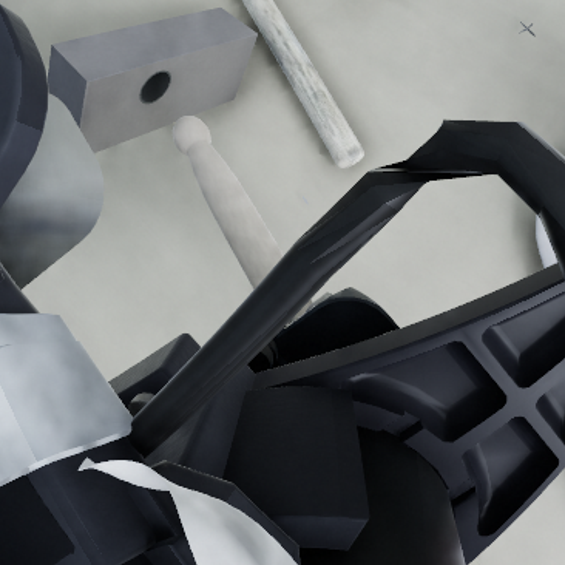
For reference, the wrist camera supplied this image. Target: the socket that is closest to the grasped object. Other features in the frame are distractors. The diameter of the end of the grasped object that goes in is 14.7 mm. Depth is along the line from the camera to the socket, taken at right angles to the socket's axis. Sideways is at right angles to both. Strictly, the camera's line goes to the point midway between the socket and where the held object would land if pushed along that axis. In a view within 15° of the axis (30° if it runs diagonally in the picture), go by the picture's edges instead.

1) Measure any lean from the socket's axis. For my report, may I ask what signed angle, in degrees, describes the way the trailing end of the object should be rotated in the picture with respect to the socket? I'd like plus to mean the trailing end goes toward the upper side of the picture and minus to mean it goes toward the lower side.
+14°
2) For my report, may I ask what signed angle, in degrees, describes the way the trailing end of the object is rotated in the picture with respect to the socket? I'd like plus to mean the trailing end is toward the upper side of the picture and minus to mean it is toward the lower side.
-14°
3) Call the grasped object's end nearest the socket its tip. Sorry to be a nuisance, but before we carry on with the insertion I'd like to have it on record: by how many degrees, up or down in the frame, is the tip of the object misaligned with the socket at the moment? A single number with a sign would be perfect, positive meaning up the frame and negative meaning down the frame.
+14°
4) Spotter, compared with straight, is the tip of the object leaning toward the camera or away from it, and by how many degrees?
Away from the camera, 14°
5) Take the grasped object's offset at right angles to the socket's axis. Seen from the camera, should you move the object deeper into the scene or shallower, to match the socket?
Shallower
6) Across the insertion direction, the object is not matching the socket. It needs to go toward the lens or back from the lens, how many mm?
Toward the lens, 3.0 mm.
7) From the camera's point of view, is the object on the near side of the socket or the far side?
The far side.
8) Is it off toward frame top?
No
